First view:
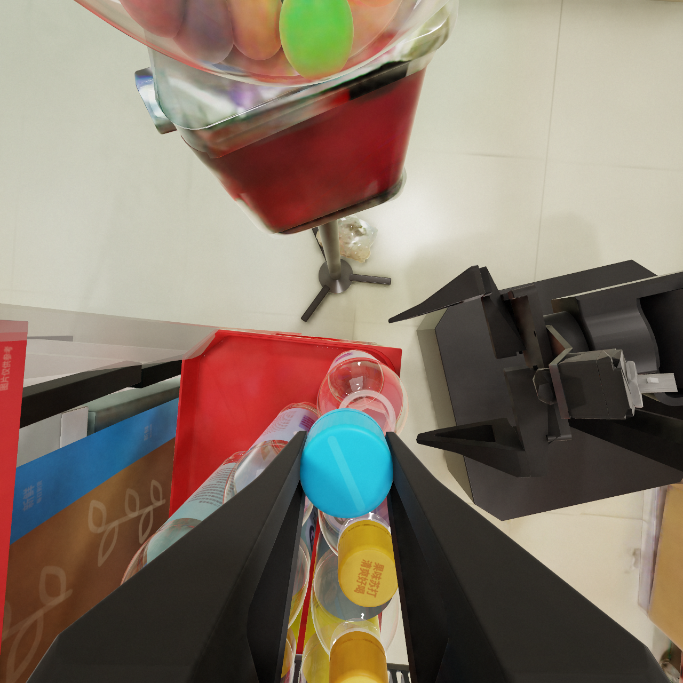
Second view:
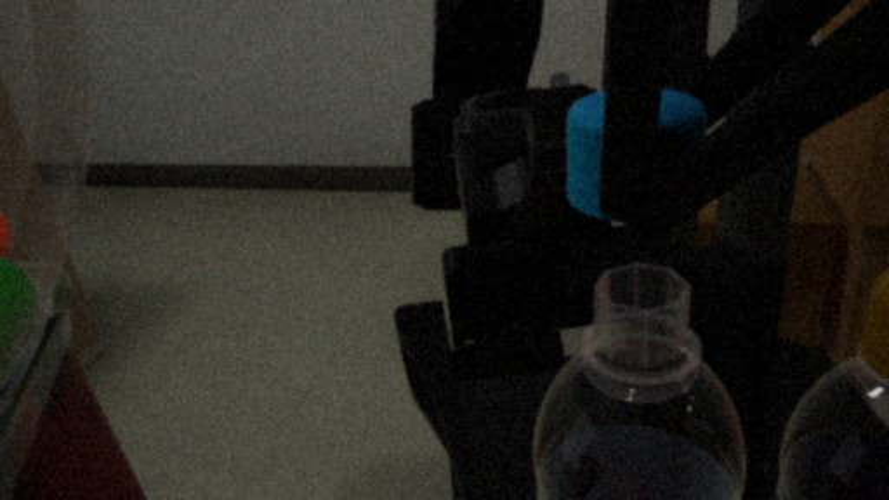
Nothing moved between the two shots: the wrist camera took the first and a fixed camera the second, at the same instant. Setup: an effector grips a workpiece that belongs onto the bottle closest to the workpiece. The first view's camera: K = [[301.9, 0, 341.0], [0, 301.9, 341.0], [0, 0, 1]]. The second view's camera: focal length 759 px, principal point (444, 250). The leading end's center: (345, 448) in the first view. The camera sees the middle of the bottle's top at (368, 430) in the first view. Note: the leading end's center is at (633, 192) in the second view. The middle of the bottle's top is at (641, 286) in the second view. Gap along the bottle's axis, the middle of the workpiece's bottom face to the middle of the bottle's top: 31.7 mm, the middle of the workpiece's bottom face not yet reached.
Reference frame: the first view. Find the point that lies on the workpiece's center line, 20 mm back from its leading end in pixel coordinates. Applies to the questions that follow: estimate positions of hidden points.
(346, 472)
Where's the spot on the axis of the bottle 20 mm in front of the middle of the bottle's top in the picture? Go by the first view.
(372, 445)
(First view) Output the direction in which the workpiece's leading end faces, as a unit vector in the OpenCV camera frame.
[0.01, -0.02, 1.00]
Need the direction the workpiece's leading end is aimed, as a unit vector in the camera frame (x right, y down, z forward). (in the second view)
[0.09, 0.88, 0.47]
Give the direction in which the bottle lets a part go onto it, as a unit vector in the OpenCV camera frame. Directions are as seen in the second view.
[0.10, 0.87, 0.48]
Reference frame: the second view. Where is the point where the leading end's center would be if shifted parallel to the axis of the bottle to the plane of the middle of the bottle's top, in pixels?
(630, 309)
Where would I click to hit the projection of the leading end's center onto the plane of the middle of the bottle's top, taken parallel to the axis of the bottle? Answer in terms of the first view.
(345, 423)
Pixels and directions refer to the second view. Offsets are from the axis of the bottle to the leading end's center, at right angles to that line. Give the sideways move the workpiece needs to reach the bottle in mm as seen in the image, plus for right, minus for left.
+2.7 mm
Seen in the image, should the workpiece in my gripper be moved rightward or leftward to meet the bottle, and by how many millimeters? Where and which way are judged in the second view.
Rightward, 2.7 mm
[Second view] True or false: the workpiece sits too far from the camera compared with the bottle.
False
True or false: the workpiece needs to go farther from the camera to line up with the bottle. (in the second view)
True
